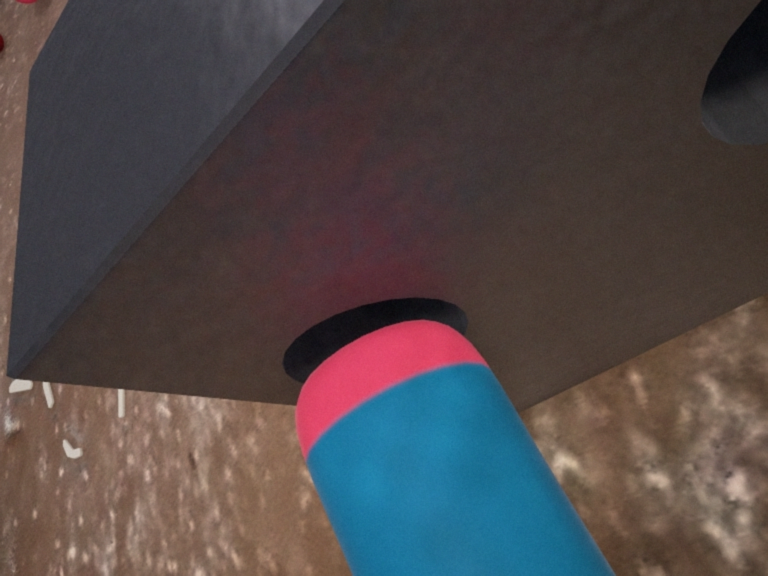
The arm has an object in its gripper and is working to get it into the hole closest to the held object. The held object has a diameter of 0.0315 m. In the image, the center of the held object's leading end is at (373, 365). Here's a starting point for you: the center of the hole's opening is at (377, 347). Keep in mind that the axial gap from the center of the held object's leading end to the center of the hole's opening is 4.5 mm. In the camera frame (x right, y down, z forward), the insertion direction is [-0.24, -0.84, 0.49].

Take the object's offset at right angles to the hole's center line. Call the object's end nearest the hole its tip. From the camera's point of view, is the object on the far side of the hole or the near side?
The near side

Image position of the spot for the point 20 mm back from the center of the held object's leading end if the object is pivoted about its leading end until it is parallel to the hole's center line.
(404, 489)

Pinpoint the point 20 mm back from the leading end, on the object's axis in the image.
(430, 478)

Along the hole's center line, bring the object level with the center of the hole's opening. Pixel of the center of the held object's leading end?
(367, 341)

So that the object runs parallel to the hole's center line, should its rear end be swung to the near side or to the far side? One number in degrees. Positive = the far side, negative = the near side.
1.7

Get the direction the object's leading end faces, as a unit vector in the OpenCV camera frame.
[-0.42, -0.76, 0.49]

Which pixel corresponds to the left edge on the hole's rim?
(284, 371)

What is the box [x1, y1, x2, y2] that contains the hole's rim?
[282, 297, 468, 387]

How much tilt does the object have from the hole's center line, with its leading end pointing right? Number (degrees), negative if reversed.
-11.7

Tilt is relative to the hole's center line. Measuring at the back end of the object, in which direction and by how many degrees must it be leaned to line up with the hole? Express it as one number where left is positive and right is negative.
+11.7°
